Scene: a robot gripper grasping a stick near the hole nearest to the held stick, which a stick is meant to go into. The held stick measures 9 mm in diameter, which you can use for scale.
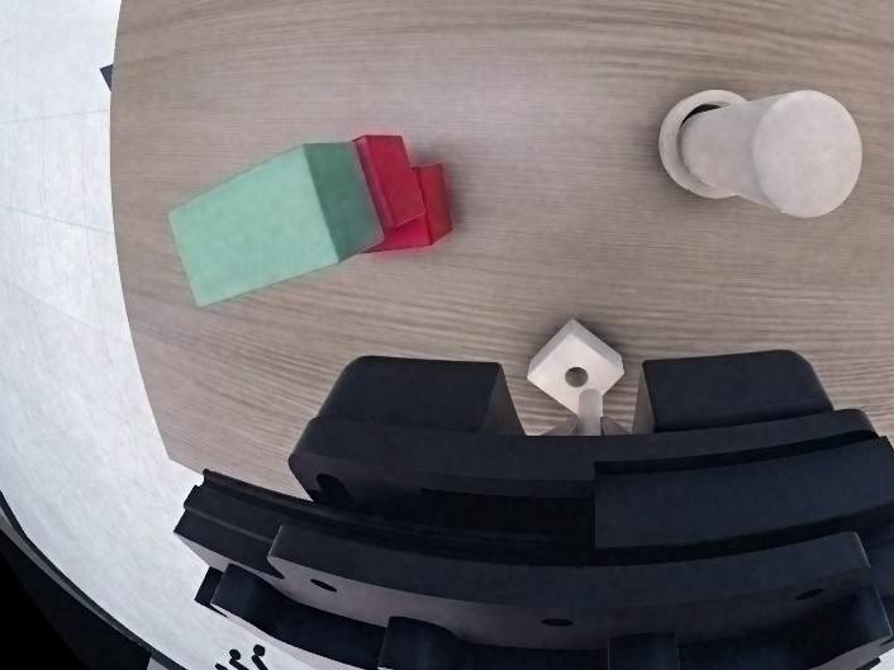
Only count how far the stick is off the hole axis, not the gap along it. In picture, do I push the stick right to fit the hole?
No

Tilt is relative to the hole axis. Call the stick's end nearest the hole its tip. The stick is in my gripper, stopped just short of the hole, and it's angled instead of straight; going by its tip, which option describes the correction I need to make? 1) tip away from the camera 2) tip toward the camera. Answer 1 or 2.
2

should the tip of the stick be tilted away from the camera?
no
